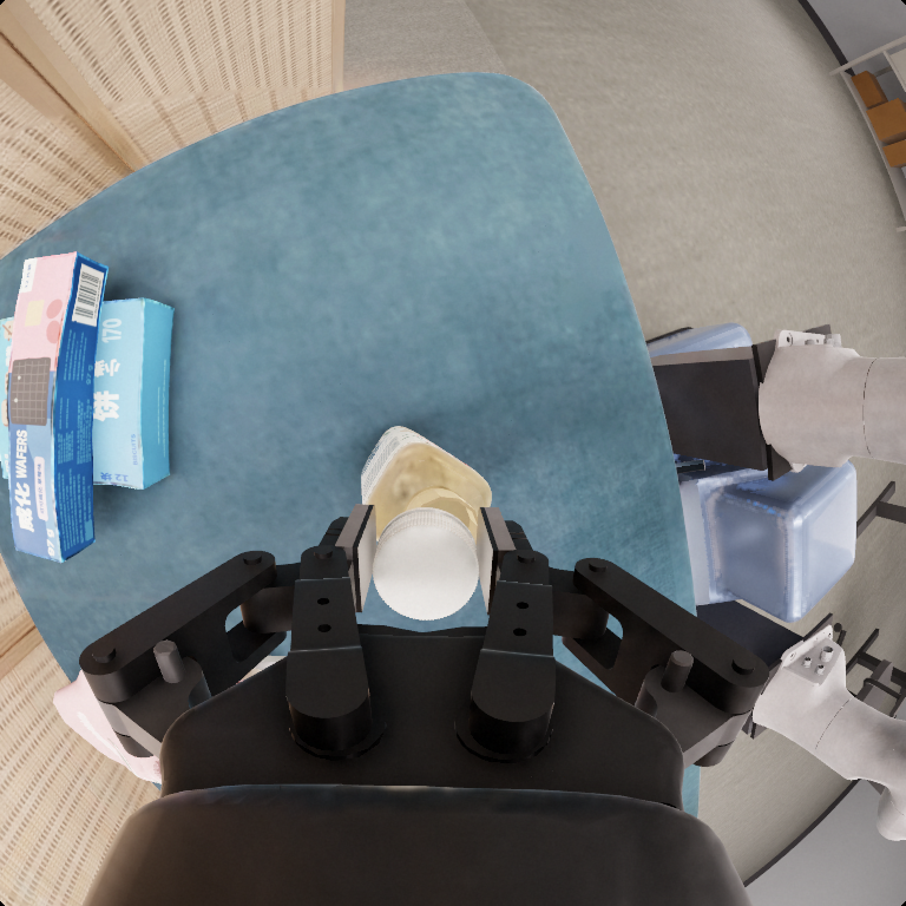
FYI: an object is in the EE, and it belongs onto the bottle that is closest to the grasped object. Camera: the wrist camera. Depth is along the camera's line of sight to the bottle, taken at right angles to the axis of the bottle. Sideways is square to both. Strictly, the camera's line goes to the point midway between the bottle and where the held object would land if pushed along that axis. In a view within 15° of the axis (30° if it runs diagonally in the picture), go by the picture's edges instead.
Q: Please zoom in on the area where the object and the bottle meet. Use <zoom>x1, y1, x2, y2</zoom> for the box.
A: <zoom>310, 440, 520, 650</zoom>
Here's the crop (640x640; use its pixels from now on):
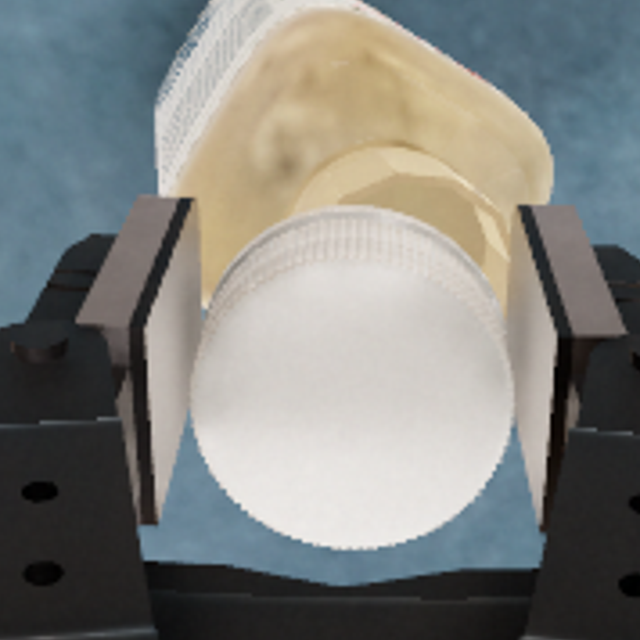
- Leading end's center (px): (353, 352)
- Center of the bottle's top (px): (411, 282)
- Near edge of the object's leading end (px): (280, 219)
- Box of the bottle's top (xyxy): [299, 173, 518, 387]
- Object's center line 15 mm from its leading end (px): (352, 397)
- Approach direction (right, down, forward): [-0.21, -0.12, 0.97]
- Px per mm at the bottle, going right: 7.0
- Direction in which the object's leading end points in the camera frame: [-0.05, -0.12, 0.99]
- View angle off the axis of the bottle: 20°
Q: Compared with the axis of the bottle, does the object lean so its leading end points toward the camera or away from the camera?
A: Away
